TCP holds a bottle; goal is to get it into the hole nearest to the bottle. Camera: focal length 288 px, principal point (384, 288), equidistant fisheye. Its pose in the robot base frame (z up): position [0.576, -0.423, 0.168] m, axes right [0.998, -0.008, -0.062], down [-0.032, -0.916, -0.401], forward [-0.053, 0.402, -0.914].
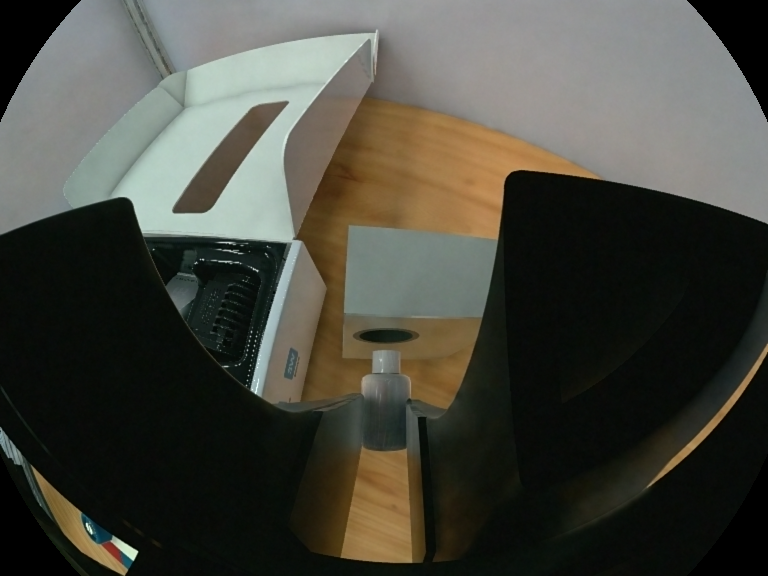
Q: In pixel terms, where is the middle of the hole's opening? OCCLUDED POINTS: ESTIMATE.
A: (386, 336)
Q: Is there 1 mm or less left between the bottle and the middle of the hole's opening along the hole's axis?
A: no
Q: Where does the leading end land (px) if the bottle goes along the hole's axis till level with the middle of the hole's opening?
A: (386, 338)
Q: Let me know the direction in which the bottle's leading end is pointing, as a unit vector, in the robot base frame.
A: [0.02, 1.00, 0.06]
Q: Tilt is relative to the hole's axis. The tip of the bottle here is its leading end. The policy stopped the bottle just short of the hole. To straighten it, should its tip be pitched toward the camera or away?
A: Its tip should be pitched away from the camera.
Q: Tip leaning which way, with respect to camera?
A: Toward the camera.
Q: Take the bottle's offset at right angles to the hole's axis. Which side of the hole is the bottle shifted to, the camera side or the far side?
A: The far side, 4.0 mm.
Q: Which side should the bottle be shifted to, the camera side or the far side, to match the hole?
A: The camera side, 4.0 mm.
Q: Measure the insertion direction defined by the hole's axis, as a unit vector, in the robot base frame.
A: [0.00, 1.00, 0.00]
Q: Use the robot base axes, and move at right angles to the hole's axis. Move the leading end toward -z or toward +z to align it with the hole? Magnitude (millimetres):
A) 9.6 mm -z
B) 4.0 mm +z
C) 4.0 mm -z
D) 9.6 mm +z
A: B
